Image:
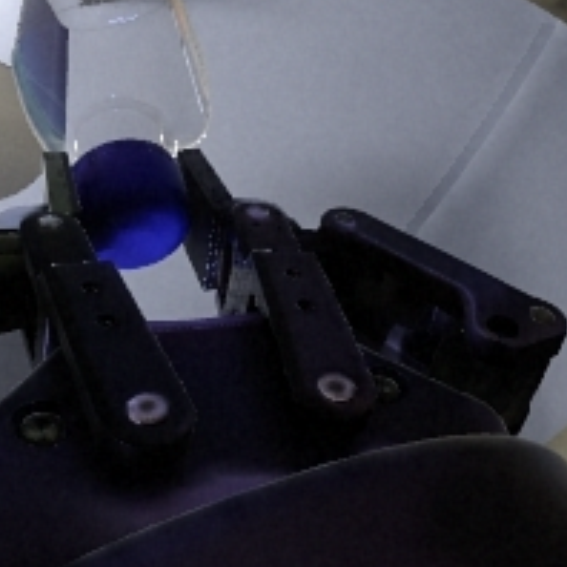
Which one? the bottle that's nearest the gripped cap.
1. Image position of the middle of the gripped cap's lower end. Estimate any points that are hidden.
[122, 182]
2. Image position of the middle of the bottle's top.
[119, 153]
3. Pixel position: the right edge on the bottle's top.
[172, 148]
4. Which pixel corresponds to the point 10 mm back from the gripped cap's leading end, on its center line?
[128, 210]
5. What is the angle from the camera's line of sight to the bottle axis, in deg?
38
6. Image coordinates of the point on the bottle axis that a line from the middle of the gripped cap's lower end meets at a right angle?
[122, 187]
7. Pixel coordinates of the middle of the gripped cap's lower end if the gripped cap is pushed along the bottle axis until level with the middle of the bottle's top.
[120, 148]
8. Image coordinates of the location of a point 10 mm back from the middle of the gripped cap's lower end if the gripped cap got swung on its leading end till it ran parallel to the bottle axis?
[124, 208]
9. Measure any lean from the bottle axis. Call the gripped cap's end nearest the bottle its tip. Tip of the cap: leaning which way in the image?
Left
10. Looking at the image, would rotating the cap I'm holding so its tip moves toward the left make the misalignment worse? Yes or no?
Yes
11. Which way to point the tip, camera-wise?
Away from the camera.
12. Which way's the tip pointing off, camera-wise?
Toward the camera.
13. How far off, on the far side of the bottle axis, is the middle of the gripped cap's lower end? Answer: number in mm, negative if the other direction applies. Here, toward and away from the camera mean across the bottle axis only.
-1.7
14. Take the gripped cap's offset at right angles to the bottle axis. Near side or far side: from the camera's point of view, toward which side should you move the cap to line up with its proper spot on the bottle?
Far side
